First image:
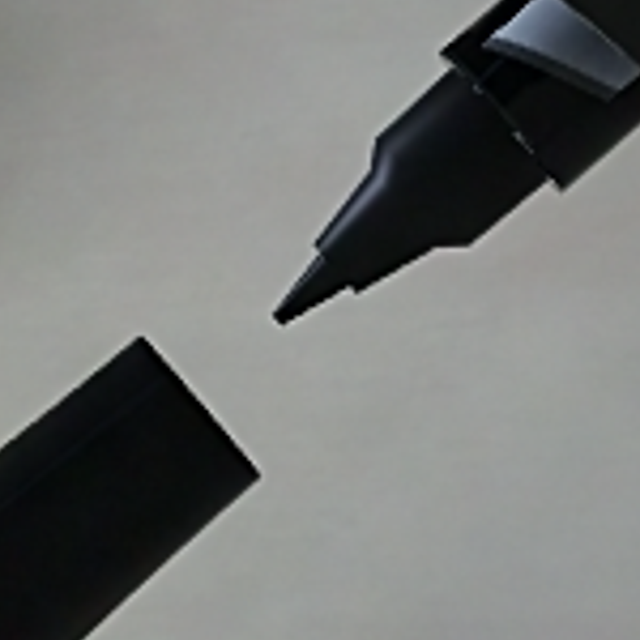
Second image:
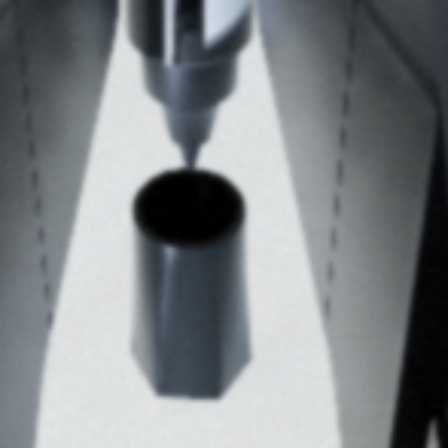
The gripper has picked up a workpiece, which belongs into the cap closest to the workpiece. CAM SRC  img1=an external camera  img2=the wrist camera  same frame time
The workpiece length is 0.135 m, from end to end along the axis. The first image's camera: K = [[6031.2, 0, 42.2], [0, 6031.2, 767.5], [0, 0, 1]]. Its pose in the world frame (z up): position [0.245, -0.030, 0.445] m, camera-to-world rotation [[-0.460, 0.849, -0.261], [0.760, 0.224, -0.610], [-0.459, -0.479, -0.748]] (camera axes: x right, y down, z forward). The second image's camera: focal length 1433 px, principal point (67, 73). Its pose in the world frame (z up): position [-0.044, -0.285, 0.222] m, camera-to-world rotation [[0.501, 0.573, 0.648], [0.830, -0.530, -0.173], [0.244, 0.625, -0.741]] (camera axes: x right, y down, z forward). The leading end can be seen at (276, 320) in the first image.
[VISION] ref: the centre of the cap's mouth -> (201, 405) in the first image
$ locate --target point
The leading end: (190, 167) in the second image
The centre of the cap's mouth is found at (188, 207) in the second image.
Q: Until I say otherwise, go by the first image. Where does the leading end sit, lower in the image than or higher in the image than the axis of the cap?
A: higher

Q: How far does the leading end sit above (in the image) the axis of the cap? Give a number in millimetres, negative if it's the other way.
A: 1.2

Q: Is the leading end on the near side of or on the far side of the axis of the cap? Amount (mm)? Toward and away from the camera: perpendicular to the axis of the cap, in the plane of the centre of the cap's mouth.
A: 1.0 mm to the near side

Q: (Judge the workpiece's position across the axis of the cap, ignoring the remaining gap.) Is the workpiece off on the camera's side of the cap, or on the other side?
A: the camera's side

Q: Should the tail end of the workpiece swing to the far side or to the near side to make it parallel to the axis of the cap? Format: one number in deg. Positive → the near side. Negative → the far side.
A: -1

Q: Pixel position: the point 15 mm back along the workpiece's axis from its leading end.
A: (422, 192)

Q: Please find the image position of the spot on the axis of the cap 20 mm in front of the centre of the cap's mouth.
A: (397, 238)

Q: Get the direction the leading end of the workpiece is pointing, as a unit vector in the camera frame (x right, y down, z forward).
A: [-0.75, 0.66, 0.06]

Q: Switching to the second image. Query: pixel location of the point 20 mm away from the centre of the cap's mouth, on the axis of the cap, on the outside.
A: (186, 90)

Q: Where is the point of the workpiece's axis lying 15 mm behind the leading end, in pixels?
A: (190, 77)

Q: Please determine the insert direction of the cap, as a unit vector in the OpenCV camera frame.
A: [0.07, 0.76, 0.65]

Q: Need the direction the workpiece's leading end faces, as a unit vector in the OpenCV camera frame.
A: [0.06, 0.74, 0.67]

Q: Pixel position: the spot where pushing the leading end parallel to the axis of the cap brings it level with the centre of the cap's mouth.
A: (191, 216)

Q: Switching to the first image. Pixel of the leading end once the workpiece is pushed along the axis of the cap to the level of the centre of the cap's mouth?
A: (191, 393)
